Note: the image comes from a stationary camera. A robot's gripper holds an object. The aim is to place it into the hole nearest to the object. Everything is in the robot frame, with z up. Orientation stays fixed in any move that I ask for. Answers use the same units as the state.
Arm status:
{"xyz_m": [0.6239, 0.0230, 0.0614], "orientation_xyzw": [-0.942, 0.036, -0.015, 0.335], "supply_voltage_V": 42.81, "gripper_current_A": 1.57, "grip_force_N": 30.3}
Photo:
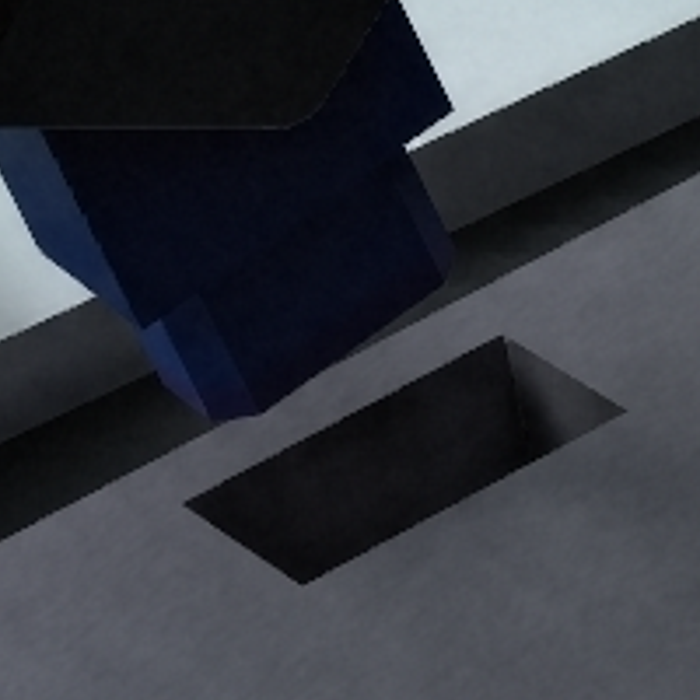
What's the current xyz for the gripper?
[0.6239, 0.0230, 0.0614]

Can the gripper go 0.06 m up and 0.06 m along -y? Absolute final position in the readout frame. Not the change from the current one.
[0.6239, -0.0370, 0.1214]

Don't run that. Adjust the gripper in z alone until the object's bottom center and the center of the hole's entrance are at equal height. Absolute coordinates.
[0.6239, 0.0230, 0.0531]
